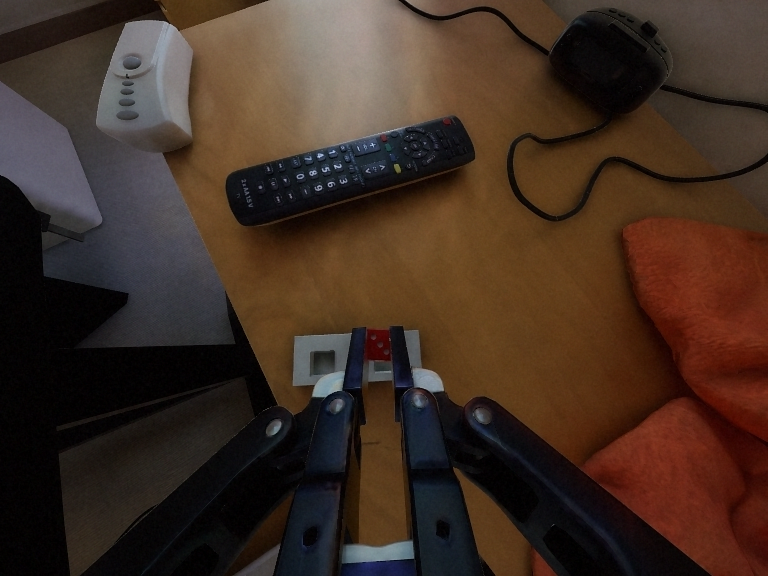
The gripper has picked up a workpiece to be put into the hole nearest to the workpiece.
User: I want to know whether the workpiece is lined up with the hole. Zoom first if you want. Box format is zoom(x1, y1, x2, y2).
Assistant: zoom(320, 300, 420, 400)
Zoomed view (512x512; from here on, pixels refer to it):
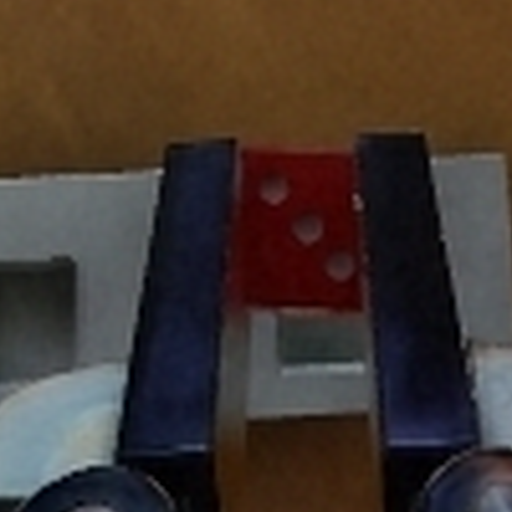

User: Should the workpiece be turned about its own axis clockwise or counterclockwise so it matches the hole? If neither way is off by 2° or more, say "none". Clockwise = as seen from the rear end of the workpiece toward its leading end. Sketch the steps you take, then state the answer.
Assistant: Across its leading end, its midline runs from (242, 239) to (382, 246)
Matched to the hole, that would run from (242, 246) to (382, 238)
So it's rolled about 6° clockwise
So: Counterclockwise

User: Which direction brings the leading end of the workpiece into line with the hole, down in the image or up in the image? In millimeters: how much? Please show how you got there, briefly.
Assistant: Leading end at (312, 242), hole at (336, 307)
Gap along the axis ≈ 35.3 mm
Pushed straight in, it lands at (308, 231)
Its miss has a component of 76.2 px up in the image
Scale that way ≈ 7.43 px/mm
Offset = 76.2 / 7.43 = 10.3 mm
So: Down, 10.3 mm

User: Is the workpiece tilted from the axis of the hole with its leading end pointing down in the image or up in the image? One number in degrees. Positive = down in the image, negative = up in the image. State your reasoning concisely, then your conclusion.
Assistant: Leading end at (312, 242)
10 mm back along its center line: (308, 231)
If it were straight, that would be at (313, 246)
The difference has a component of 15.2 px up in the image
At about 10.13 px/mm, that's 15.2 / 10.13 = 1.5 mm
Its rear end leans asin(1.5 / 10) = 9° that way, so its leading end points down in the image
So: 9

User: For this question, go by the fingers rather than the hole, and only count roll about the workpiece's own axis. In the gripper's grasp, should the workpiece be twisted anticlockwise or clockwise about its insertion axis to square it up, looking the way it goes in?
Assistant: Anticlockwise
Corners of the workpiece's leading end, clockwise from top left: (247, 168), (384, 175), (380, 320), (237, 312)
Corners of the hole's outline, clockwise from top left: (271, 247), (394, 240), (402, 370), (276, 377)
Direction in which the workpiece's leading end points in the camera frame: [0.02, 0.36, 0.93]
